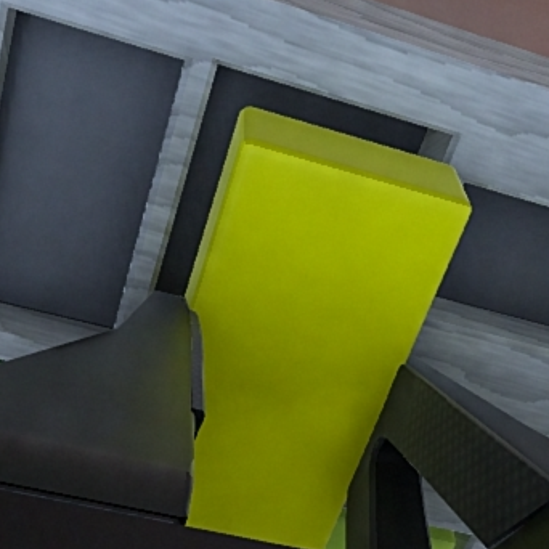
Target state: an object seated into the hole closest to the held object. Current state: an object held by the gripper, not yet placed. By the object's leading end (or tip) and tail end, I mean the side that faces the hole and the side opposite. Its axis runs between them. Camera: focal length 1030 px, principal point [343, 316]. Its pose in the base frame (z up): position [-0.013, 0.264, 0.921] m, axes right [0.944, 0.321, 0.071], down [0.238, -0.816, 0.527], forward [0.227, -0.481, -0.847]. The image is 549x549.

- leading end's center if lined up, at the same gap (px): [269, 311]
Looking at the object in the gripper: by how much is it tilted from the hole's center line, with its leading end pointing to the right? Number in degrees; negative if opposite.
-1
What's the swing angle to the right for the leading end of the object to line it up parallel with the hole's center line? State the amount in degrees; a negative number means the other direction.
+1
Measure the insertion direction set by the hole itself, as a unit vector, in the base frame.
[0.00, 0.00, -1.00]
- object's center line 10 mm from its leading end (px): [286, 363]
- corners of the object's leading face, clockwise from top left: [242, 100], [457, 164], [317, 500], [134, 462]
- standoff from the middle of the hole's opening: 2.7 mm
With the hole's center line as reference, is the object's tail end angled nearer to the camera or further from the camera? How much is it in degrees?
nearer, 1°
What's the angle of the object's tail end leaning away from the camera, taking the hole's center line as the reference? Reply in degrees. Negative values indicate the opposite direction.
-1
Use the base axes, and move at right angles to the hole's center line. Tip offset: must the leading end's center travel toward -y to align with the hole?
no
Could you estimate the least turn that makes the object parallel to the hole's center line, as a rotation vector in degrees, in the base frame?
[1, 0, 0]
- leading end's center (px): [284, 324]
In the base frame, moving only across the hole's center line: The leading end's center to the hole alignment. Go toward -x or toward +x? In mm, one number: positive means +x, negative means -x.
-2.5
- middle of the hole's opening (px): [269, 301]
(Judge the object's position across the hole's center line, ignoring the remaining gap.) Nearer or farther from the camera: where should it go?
nearer
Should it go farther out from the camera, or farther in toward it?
Farther in toward the camera, 2.1 mm.
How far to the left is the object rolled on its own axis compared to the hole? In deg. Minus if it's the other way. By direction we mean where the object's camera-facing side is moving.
0
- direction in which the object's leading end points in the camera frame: [-0.08, -0.51, 0.86]
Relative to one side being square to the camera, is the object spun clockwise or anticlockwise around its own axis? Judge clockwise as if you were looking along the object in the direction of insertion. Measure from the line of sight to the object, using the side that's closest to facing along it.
clockwise
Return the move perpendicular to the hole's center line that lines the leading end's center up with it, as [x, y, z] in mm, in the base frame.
[-2.5, 1.3, 0.0]
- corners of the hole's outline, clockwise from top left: [214, 61], [459, 135], [312, 487], [107, 444]
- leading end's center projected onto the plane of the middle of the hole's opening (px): [283, 313]
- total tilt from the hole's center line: 1°
